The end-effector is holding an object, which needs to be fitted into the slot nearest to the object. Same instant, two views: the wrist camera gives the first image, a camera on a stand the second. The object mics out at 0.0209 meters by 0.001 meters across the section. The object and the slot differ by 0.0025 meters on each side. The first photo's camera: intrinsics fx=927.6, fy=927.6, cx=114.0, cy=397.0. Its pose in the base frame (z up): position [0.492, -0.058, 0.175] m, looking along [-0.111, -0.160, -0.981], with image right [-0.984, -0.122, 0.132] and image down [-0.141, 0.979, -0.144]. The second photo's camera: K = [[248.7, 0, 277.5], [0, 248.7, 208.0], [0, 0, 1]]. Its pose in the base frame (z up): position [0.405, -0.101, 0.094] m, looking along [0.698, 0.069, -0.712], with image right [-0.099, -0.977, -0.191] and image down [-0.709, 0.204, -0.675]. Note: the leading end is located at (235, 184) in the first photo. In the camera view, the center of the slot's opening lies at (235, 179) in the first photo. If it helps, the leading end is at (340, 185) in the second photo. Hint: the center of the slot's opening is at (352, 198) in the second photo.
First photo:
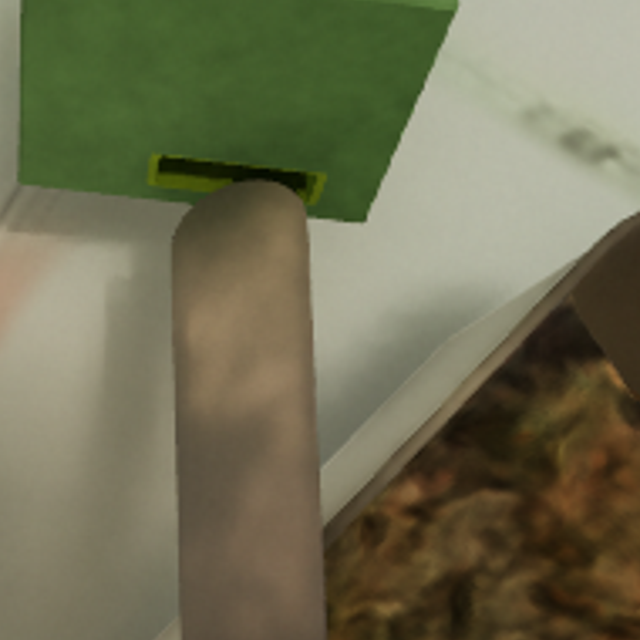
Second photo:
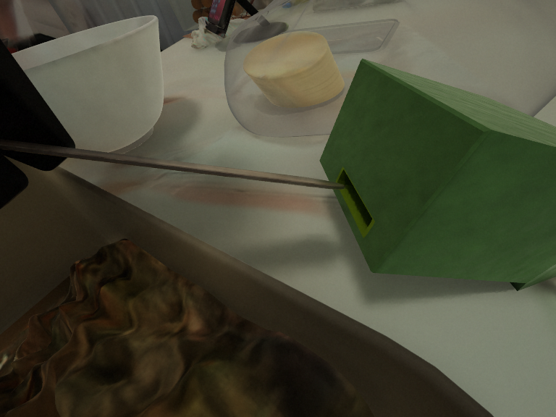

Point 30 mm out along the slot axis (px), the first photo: (238, 321)
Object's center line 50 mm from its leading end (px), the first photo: (245, 464)
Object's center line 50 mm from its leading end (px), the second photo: (166, 163)
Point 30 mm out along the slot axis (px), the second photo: (260, 184)
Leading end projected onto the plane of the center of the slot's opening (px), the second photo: (356, 187)
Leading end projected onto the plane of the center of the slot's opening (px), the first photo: (235, 161)
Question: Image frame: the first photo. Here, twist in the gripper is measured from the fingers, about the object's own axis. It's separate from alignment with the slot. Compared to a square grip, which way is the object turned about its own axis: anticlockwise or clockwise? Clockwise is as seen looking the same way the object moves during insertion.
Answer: Anticlockwise
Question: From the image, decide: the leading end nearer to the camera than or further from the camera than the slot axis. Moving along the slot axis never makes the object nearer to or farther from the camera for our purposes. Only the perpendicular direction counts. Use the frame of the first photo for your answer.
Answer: Nearer
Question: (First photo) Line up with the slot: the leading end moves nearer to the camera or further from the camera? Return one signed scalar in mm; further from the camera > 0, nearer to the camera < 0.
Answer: 3.7
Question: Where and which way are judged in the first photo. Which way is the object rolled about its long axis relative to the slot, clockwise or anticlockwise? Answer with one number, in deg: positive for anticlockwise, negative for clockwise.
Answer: 28
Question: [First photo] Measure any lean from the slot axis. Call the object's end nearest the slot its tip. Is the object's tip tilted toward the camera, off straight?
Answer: Yes.
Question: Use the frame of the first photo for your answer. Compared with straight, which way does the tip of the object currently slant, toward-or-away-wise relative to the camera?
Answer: Toward the camera
